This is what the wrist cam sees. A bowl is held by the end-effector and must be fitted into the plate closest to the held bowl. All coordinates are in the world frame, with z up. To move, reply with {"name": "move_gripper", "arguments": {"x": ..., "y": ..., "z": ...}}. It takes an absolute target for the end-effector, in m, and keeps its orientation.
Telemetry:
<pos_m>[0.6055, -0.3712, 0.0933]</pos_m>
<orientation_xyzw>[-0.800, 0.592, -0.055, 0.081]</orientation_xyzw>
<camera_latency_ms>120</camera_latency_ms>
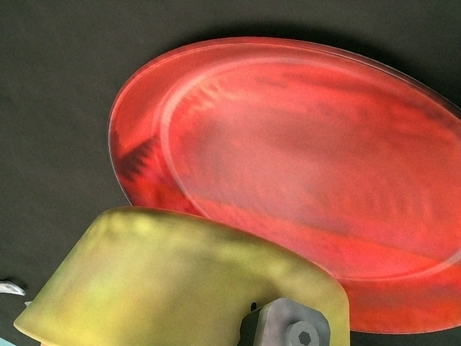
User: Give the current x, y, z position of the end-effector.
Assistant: [0.6055, -0.3712, 0.0933]
